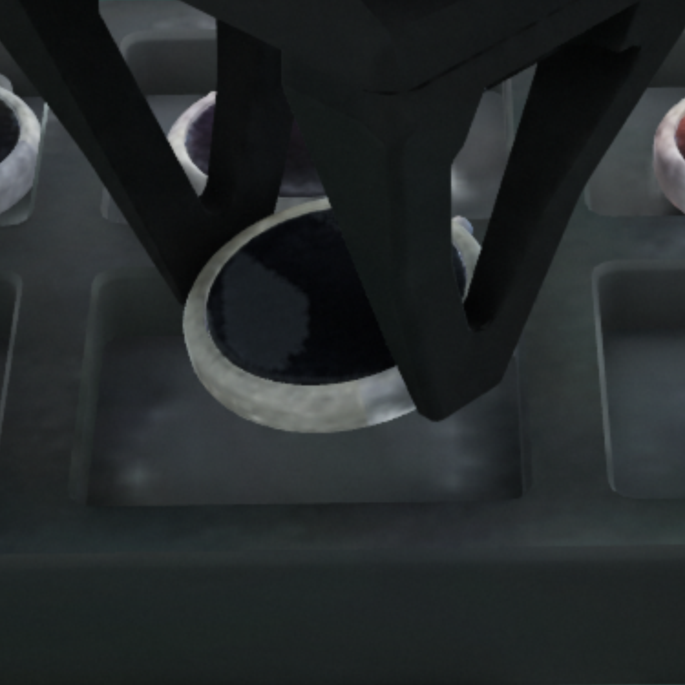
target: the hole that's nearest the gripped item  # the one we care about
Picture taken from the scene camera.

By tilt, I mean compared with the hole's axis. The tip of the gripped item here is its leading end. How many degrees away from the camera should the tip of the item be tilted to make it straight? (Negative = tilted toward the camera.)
-9°
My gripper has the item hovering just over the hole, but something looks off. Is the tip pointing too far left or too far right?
Too far right.
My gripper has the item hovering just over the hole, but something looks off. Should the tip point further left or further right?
Further left.
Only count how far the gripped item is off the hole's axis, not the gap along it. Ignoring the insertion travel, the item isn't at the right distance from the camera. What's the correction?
Move it farther from the camera.
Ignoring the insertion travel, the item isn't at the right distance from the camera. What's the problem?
It's too close to the camera.
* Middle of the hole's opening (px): (303, 378)
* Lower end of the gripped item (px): (344, 332)
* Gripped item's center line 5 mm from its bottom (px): (338, 307)
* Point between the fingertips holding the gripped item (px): (337, 345)
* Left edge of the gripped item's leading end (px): (194, 353)
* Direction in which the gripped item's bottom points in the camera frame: [0.16, 0.73, 0.67]
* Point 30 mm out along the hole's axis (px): (297, 206)
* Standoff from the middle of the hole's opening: 8.6 mm
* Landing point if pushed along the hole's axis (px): (345, 380)
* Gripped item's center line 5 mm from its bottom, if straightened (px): (343, 303)
